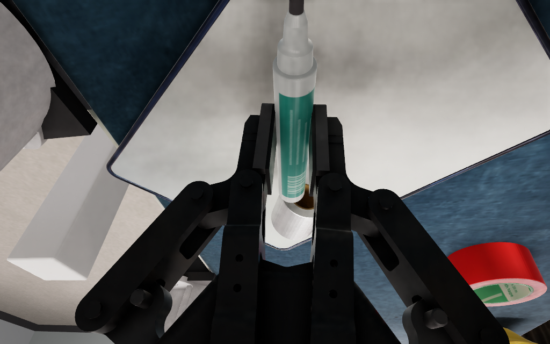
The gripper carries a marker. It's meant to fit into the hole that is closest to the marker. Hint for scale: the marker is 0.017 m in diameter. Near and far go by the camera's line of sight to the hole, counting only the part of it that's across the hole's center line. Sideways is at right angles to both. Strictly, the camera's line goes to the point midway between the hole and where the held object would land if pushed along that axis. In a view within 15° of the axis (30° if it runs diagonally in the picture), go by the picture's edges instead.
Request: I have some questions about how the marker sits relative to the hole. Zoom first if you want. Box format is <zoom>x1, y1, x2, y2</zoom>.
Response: <zoom>240, 110, 370, 240</zoom>
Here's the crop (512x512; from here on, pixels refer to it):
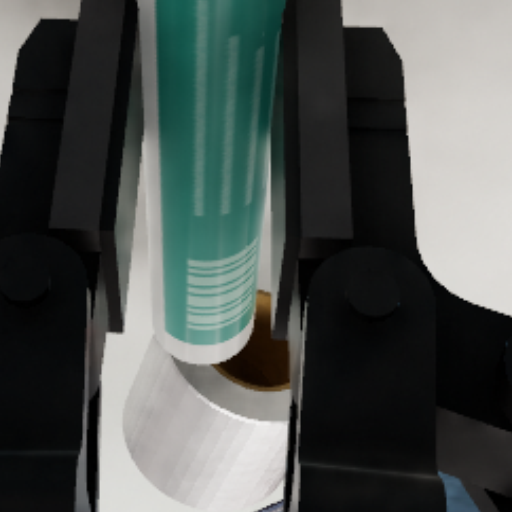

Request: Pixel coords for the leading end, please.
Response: (202, 319)

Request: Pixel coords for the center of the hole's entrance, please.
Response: (257, 338)

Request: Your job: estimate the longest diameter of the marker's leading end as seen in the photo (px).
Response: 102 px

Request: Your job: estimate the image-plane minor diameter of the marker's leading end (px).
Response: 90 px

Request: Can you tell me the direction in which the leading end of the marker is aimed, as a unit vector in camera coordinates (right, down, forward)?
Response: [0.03, 0.51, 0.86]

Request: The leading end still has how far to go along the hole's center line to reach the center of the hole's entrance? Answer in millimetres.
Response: 7.1 mm

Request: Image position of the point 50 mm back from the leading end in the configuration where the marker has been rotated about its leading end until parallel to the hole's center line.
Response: (297, 113)

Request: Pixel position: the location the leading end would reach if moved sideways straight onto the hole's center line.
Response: (269, 315)

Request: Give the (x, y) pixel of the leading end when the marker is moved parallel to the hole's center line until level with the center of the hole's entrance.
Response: (192, 343)

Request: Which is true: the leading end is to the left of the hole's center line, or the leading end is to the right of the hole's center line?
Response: left

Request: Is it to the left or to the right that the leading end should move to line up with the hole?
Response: right

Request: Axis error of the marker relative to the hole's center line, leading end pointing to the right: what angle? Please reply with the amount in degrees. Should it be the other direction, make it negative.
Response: 10

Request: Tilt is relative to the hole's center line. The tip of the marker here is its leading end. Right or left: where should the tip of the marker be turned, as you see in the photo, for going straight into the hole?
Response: left

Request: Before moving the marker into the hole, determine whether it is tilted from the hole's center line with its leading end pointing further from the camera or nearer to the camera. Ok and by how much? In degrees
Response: further, 13 degrees

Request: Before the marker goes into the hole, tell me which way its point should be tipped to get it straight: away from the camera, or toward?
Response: Toward

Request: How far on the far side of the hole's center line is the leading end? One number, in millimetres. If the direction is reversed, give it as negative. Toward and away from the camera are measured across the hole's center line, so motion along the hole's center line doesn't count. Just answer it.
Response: -7.3

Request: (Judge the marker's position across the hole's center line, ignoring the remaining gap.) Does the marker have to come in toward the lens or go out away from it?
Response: out
